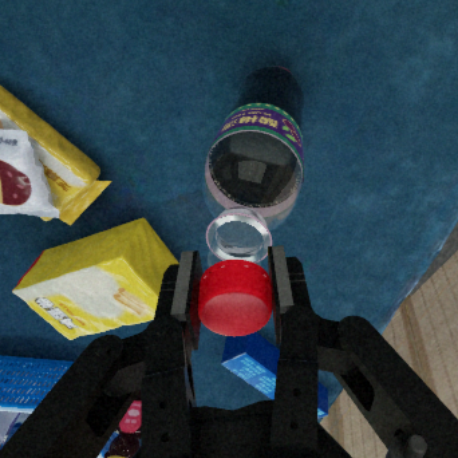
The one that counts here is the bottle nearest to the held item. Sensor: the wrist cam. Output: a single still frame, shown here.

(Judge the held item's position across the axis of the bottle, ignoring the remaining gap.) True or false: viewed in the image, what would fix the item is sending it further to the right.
False
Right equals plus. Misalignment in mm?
2.9 mm
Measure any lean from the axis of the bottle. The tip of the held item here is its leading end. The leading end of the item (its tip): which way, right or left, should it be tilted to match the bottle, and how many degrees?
Right, 7.6°
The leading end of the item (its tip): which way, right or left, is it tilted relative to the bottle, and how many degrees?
Left, 7.6°
